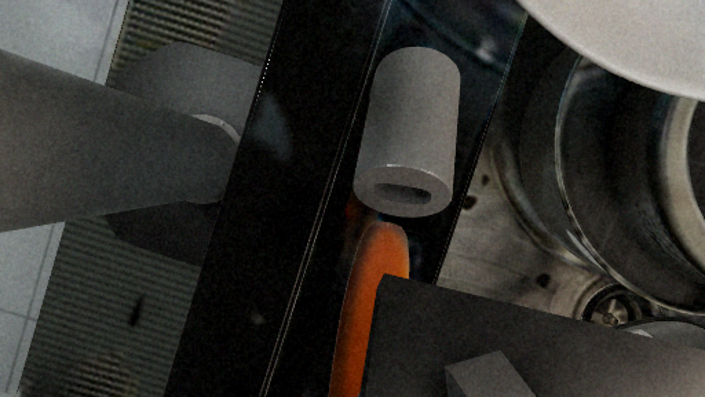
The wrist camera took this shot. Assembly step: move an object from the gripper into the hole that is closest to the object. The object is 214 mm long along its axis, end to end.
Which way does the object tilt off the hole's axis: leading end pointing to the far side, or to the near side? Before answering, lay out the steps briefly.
Leading end at (386, 225)
10 mm back along its center line: (382, 258)
If it were straight, that would be at (381, 257)
The difference has a component of 0.7 px to the far side
At about 1.33 px/mm, that's 0.7 / 1.33 = 0.5 mm
Its back end leans asin(0.5 / 10) = 3° that way, so its leading end points to the near side
So: Near side
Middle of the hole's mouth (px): (401, 194)
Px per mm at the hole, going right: 3.3
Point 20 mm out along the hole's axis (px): (392, 255)
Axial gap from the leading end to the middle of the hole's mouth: 10.9 mm
